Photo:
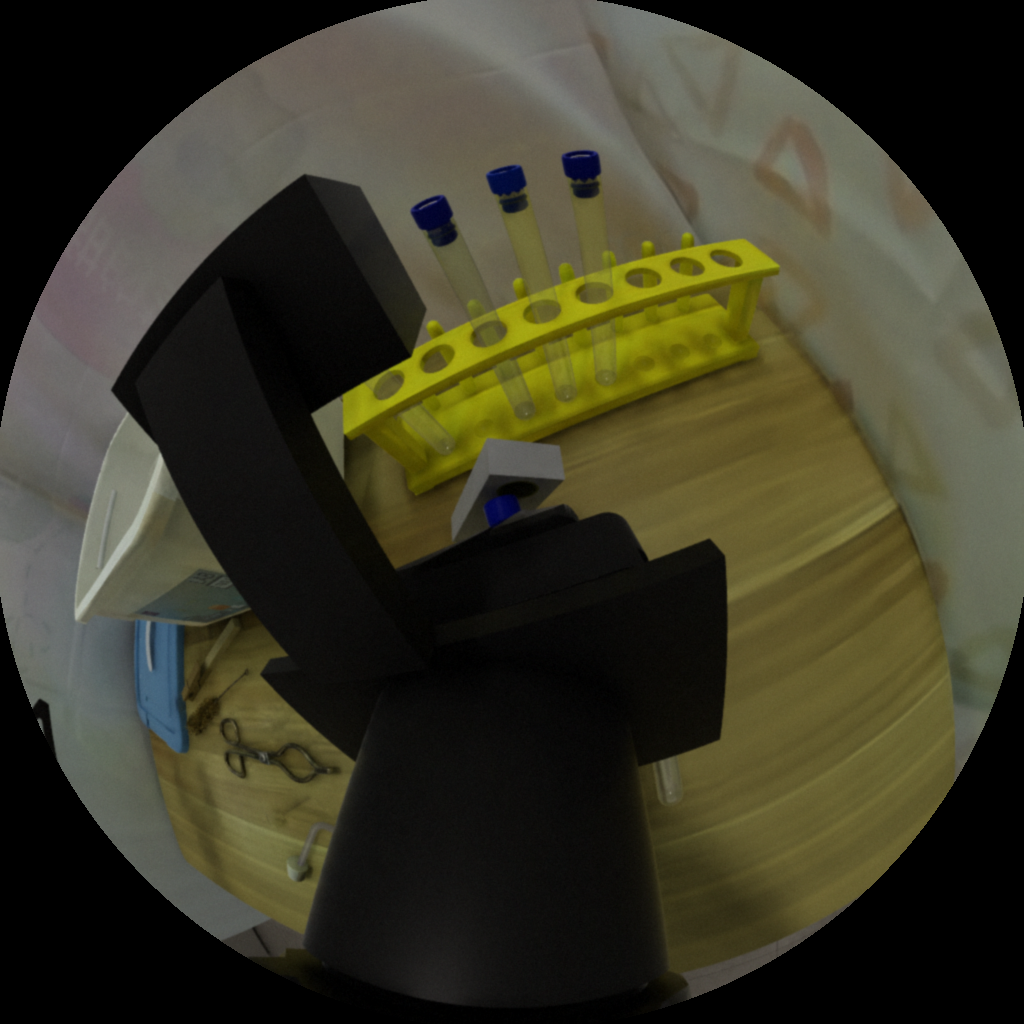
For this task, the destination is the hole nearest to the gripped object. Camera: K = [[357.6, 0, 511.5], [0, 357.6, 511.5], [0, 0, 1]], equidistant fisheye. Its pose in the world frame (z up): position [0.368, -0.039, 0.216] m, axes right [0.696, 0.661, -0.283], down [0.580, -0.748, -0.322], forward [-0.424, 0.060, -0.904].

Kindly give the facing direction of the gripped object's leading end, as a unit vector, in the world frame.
[-0.85, 0.49, 0.17]

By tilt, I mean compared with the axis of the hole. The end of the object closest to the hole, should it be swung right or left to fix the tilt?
It should be swung right.

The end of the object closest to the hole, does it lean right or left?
It leans left.

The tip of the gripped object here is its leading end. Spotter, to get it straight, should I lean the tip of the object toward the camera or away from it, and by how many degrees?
Away from the camera, 7°

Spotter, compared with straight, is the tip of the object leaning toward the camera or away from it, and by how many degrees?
Toward the camera, 7°

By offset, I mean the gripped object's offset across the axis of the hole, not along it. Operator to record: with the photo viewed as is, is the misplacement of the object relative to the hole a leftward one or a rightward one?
Leftward

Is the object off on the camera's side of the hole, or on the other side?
the other side

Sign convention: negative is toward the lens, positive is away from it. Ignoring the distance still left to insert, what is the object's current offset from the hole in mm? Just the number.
4.0
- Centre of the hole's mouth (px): [517, 490]
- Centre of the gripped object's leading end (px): [499, 501]
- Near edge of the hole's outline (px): [517, 482]
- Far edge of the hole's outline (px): [517, 498]
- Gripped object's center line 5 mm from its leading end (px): [503, 511]
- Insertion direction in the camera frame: [-0.09, -0.93, 0.36]
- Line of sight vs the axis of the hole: 66 degrees
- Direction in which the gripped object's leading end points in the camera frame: [-0.32, -0.92, 0.24]
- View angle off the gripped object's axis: 74 degrees
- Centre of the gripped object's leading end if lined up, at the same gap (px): [518, 496]
